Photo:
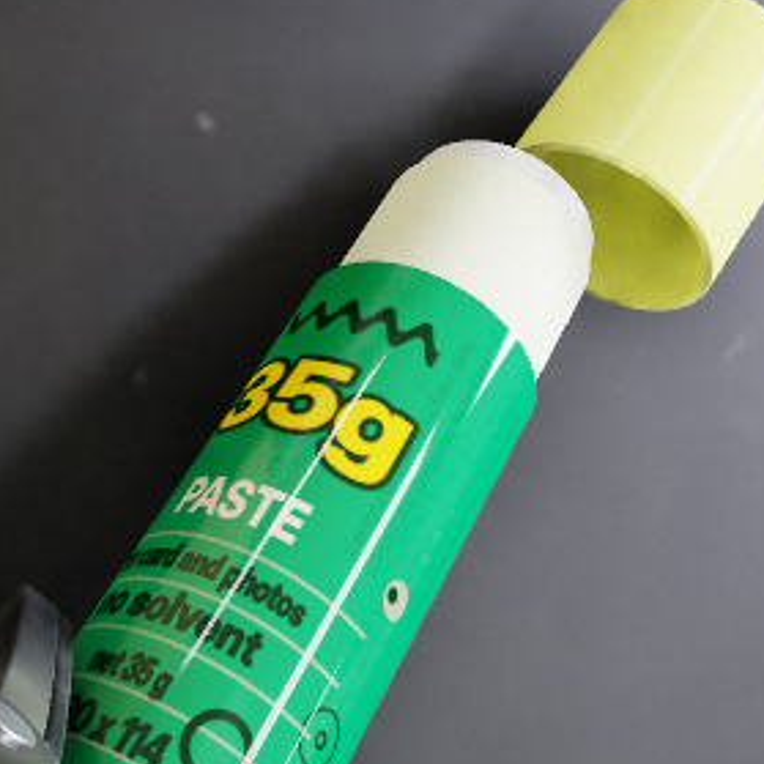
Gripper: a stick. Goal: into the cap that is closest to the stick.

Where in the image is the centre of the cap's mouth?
(600, 231)
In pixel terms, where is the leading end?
(500, 217)
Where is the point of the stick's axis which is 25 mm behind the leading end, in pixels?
(417, 354)
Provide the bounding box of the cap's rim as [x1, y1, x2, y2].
[505, 151, 702, 305]
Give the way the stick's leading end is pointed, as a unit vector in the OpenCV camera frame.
[0.48, -0.73, 0.48]
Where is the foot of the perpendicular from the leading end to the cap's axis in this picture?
(576, 265)
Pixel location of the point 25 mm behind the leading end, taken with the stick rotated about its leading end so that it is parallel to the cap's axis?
(394, 366)
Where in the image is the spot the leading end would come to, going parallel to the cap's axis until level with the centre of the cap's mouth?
(524, 183)
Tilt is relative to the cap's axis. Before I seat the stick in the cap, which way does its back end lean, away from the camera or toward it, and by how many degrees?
Toward the camera, by 12 degrees.
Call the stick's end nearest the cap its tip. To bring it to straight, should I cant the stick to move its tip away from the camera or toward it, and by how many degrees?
Tip toward the camera, 12°
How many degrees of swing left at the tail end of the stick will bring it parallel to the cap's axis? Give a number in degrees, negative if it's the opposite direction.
4
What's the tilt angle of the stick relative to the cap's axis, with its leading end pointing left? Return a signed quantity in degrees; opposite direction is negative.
4
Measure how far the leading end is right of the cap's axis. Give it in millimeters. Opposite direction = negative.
-11.4
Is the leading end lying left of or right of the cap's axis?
Left
